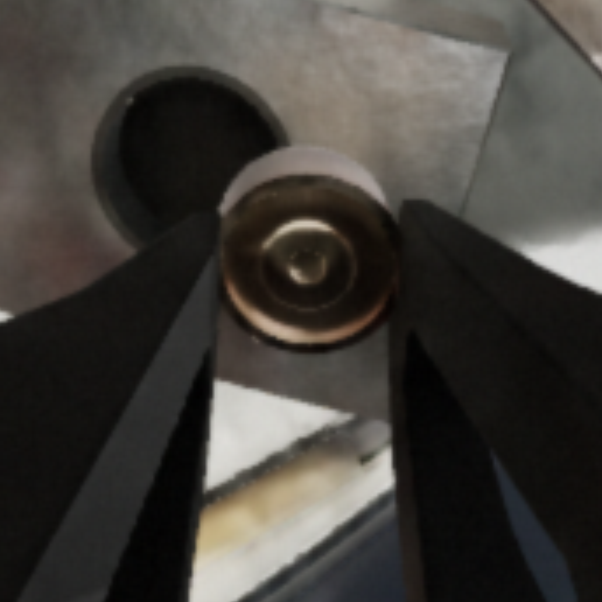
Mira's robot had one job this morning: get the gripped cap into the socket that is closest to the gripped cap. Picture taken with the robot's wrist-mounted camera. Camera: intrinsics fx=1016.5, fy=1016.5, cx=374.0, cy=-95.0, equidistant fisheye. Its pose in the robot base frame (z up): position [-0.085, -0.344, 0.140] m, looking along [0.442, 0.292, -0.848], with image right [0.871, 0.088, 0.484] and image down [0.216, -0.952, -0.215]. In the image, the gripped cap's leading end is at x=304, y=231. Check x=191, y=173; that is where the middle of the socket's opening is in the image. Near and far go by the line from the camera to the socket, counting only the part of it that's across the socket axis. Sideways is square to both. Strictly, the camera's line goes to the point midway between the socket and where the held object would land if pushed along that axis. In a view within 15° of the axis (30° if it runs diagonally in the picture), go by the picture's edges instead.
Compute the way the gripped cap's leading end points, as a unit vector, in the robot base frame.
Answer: [0.37, 0.36, -0.86]
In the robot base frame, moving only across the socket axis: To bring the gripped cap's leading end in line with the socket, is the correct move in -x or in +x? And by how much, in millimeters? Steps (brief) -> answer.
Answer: Move right ≈ -14.7 mm, along [0.89, -0.27, 0.36]
Move away from the camera ≈ 5.4 mm, along [-0.08, -0.88, -0.47]
x: -14.7 × 0.89 + 5.4 × -0.08 = -13.5 mm
Answer: -x, 13.5 mm
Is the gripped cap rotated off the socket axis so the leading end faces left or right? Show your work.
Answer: Leading end at x=304, y=231
10 mm back along its center line: x=304, y=269
If it were straight, that would be at x=295, y=271
The difference has a component of 7.4 px right
At about 10.05 px/mm, that's 7.4 / 10.05 = 0.7 mm
Its back end leans asin(0.7 / 10) = 4° that way, so its leading end points left
Answer: Left
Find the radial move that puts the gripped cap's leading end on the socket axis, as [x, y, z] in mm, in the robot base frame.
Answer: [-13.5, -0.8, -7.8]
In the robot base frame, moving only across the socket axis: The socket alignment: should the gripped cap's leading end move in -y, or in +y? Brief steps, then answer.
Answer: Move right ≈ -14.7 mm, along [0.89, -0.27, 0.36]
Move away from the camera ≈ 5.4 mm, along [-0.08, -0.88, -0.47]
y: -14.7 × -0.27 + 5.4 × -0.88 = -0.8 mm
Answer: -y
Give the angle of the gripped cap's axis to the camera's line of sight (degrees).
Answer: 23°
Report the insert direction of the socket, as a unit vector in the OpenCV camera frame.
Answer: [0.03, -0.10, 0.99]
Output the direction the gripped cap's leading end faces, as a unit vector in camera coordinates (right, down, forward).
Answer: [-0.06, -0.08, 1.00]
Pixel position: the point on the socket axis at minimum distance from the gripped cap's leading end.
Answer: x=163, y=221
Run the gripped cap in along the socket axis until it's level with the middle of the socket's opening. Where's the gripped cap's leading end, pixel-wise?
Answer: x=316, y=180
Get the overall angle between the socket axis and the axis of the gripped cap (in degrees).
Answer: 5°
